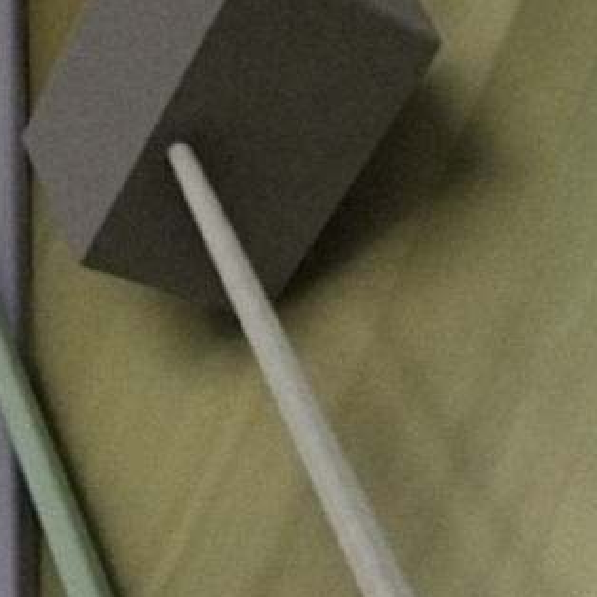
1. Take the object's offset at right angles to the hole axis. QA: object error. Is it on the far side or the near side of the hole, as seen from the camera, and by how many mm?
Near side, 3 mm
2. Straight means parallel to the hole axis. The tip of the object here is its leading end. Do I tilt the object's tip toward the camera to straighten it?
Yes.
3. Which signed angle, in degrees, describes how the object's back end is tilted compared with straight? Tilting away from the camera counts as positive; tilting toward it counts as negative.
-10°
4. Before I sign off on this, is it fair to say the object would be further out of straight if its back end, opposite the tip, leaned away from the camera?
No
